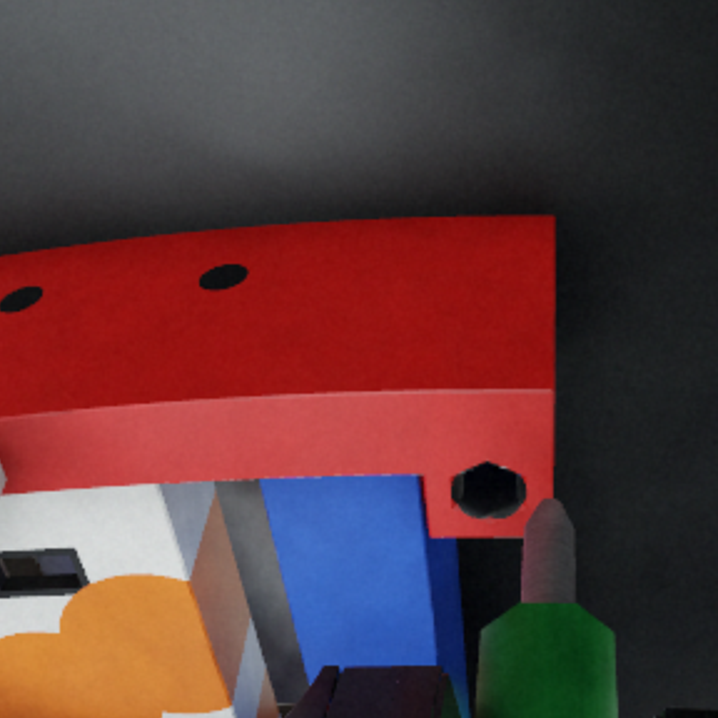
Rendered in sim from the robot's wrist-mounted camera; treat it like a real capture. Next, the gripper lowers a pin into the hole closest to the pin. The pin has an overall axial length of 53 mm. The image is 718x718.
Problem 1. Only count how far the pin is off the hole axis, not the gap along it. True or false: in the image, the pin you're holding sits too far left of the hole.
False

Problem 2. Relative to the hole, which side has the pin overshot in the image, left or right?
Right

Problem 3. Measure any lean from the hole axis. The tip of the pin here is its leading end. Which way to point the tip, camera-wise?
Toward the camera.

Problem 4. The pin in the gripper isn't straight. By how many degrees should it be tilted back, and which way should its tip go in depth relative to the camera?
5°, tip toward the camera

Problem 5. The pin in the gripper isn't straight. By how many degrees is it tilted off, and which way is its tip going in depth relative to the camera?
5°, tip away from the camera
